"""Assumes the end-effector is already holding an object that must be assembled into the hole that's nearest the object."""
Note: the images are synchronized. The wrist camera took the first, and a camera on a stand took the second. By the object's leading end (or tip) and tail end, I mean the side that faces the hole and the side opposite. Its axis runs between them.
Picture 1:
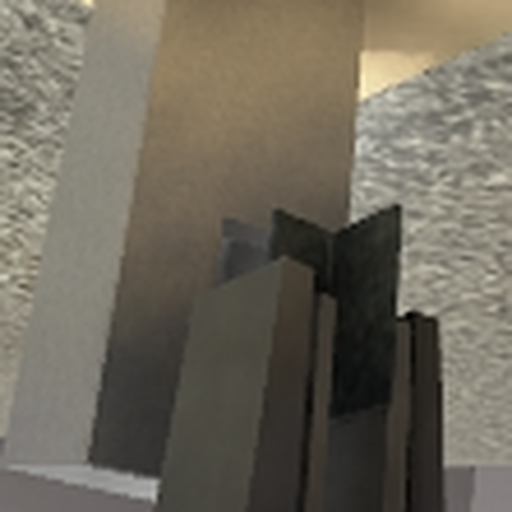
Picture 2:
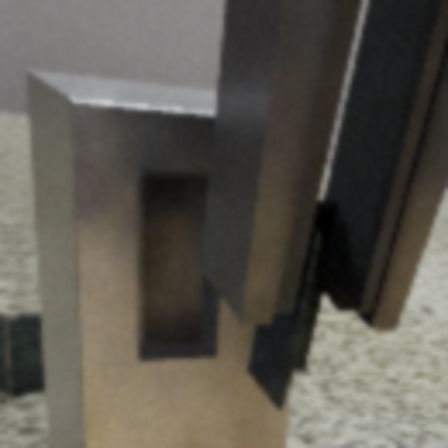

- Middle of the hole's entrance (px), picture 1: (250, 328)
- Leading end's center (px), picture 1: (294, 320)
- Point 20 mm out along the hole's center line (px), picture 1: (349, 304)
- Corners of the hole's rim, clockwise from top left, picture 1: (223, 215), (298, 241), (276, 441), (195, 423)
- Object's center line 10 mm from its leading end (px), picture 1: (354, 296)
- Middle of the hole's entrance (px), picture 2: (180, 270)
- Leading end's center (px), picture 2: (291, 287)
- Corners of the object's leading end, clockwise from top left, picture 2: (278, 193), (341, 202), (302, 368), (244, 367)
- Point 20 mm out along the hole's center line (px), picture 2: (232, 315)
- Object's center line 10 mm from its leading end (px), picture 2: (322, 319)
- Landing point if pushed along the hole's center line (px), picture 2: (233, 245)
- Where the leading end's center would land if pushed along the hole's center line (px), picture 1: (194, 342)
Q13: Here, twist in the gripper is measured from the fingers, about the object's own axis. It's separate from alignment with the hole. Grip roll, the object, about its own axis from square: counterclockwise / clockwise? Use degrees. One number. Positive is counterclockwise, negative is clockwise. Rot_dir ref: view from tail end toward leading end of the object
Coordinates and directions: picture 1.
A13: 0
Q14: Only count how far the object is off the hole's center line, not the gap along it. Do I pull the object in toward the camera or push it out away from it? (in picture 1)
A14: Push it out away from the camera, 9.1 mm.
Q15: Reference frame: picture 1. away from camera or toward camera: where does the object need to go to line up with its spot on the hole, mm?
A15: away from camera, 9.1 mm
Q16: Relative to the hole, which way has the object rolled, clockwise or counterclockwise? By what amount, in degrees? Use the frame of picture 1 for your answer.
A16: 4° clockwise
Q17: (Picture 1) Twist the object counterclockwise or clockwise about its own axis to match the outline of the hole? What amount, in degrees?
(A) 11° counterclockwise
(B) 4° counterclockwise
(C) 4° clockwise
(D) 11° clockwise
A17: B
